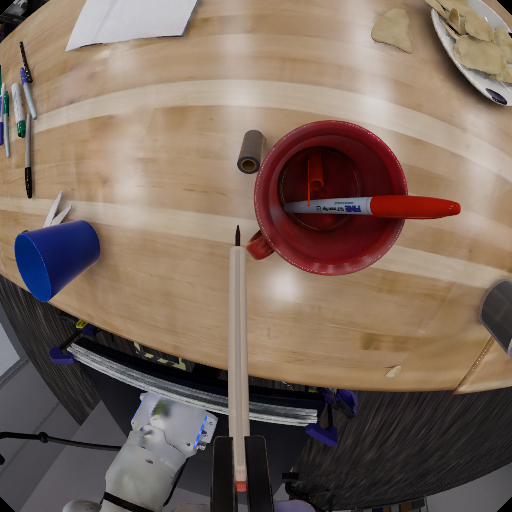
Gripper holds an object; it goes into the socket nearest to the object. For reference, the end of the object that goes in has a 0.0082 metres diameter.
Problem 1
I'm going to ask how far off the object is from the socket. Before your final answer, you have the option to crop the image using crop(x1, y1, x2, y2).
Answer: crop(140, 150, 310, 320)
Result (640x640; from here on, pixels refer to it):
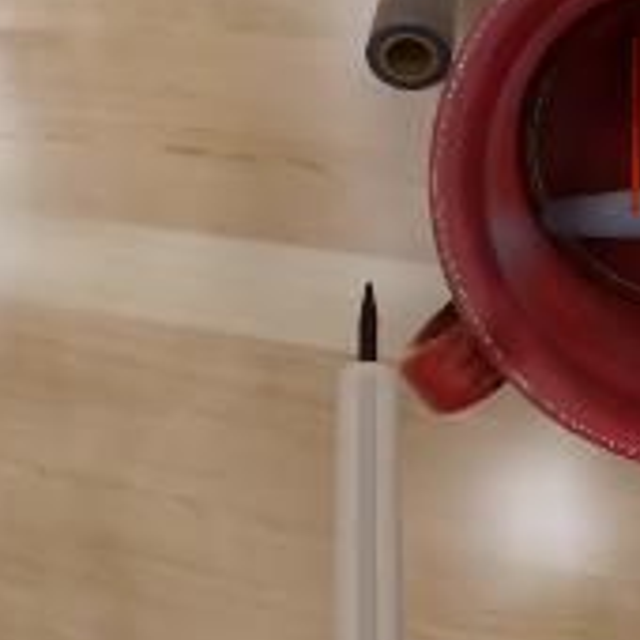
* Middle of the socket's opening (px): (408, 57)
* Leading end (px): (368, 282)
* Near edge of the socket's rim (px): (412, 39)
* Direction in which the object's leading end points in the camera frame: [-0.03, -0.86, 0.51]
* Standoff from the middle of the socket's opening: 55 mm
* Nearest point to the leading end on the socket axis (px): (365, 291)
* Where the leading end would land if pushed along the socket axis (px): (411, 49)
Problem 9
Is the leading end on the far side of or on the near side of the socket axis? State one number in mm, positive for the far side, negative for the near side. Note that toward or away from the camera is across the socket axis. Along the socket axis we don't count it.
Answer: -2
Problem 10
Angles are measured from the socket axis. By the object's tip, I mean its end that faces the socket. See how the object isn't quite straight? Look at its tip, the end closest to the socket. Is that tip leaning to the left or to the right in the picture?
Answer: Left
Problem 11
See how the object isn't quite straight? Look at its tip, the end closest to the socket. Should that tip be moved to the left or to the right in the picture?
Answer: Right
